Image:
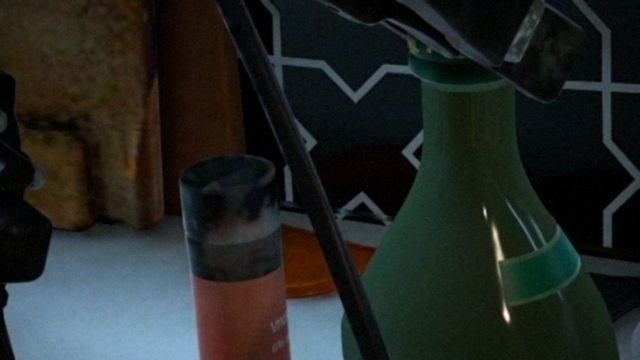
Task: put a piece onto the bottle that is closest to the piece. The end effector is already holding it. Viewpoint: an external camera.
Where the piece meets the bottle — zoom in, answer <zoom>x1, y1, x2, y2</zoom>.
<zoom>360, 0, 520, 160</zoom>
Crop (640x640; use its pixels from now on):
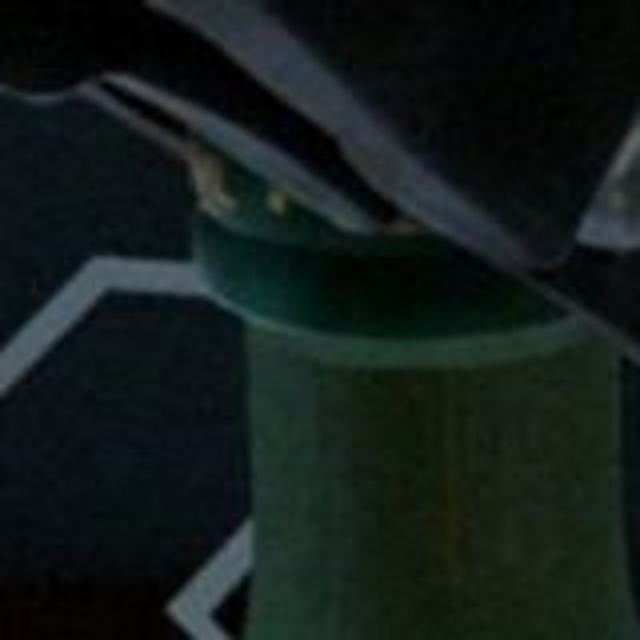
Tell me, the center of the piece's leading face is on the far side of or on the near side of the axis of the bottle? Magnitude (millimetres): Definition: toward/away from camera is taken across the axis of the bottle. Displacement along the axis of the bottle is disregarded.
6 mm to the near side
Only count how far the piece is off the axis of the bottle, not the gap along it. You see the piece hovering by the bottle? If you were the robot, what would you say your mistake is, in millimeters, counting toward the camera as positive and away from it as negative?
+6 mm
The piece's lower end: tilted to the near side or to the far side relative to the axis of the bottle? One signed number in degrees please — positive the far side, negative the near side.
1.1
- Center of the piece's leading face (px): (428, 275)
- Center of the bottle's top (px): (431, 312)
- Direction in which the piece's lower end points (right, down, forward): [0.06, 0.93, 0.37]
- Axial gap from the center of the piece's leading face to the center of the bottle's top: 4 mm
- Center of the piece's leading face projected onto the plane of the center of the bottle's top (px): (429, 337)
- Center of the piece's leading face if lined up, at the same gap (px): (429, 251)
